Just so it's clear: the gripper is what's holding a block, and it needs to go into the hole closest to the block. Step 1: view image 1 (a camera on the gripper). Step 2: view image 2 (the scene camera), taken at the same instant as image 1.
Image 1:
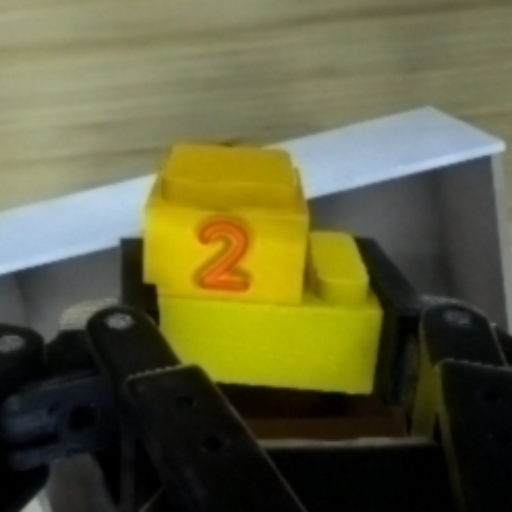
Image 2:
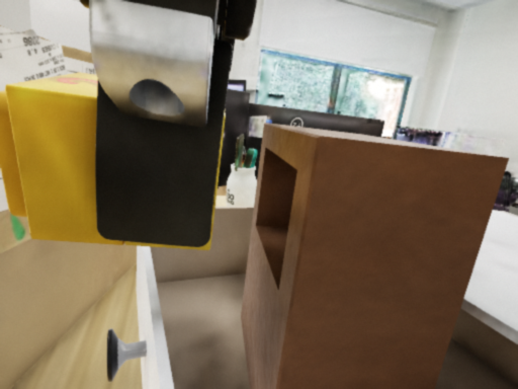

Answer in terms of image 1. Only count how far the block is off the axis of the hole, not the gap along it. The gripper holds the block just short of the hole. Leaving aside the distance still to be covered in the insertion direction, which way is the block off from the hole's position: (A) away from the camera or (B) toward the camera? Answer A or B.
B

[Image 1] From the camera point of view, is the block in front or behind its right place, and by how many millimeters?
In front, 19 mm

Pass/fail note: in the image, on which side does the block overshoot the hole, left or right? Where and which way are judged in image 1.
Left

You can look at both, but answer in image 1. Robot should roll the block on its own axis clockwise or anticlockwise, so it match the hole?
anticlockwise

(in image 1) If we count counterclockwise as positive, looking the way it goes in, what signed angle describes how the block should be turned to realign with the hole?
10°
